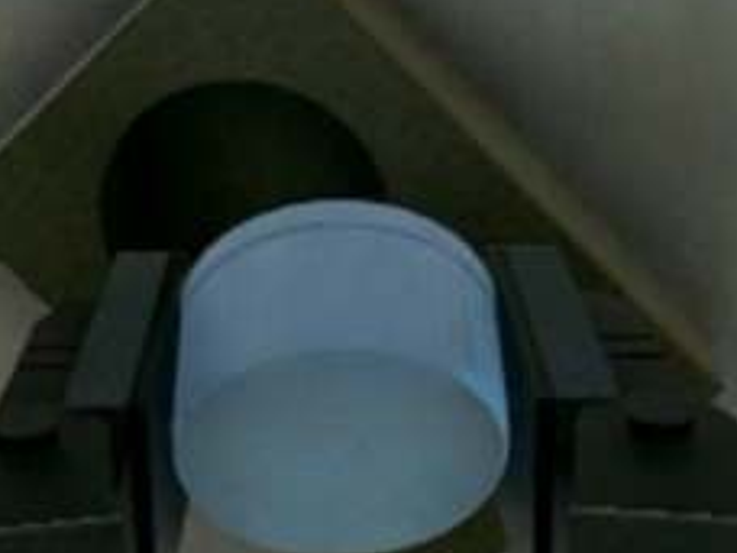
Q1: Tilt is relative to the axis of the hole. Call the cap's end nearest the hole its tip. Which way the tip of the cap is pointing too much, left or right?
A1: It points too much to the left.

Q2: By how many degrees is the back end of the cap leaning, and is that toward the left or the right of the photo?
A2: 10.8°, toward the right.

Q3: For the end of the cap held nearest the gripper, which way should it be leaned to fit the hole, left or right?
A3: left

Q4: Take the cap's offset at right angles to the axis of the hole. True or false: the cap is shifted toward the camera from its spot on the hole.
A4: True

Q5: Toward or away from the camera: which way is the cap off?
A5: Toward the camera

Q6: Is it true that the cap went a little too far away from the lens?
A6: No

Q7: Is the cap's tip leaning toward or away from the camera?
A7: It's leaning toward the camera.

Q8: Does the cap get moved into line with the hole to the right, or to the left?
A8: left

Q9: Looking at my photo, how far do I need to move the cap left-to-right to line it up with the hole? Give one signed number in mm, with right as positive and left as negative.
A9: -12.2 mm
